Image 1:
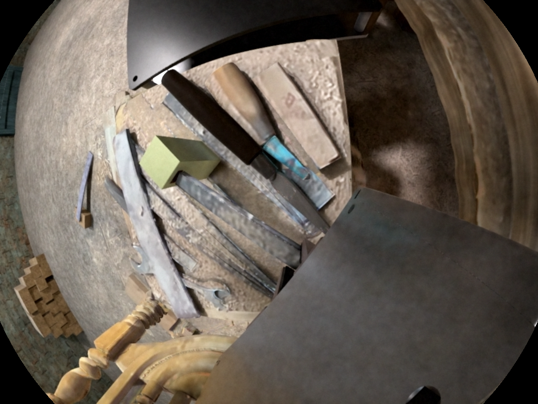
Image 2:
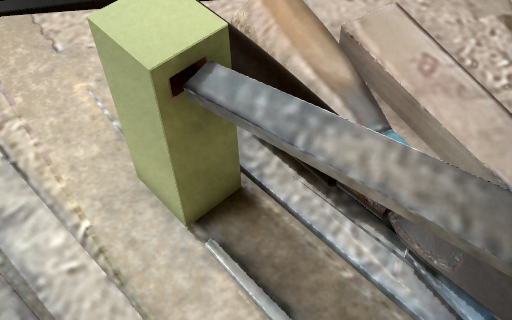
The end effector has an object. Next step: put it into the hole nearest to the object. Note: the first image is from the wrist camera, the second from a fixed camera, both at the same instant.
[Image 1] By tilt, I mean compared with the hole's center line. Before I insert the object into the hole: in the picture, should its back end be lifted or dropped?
Dropped
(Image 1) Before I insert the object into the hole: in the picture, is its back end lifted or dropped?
Lifted
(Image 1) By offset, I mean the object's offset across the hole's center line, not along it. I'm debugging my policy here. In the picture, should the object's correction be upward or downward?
Downward
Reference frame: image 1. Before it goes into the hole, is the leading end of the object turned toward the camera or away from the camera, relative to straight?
away
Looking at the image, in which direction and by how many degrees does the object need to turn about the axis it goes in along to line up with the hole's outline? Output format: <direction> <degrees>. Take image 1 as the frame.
clockwise 12
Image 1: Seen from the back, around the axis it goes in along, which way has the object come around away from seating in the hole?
Counterclockwise
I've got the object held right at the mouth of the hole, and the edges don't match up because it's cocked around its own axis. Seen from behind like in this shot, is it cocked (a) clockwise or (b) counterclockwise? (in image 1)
b
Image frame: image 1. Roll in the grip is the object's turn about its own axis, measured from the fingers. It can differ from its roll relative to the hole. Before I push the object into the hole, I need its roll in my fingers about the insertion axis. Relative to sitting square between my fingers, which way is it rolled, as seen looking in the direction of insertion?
Counterclockwise
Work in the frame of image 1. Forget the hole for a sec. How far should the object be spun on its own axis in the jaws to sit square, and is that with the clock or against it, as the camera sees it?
14 degrees with the clock
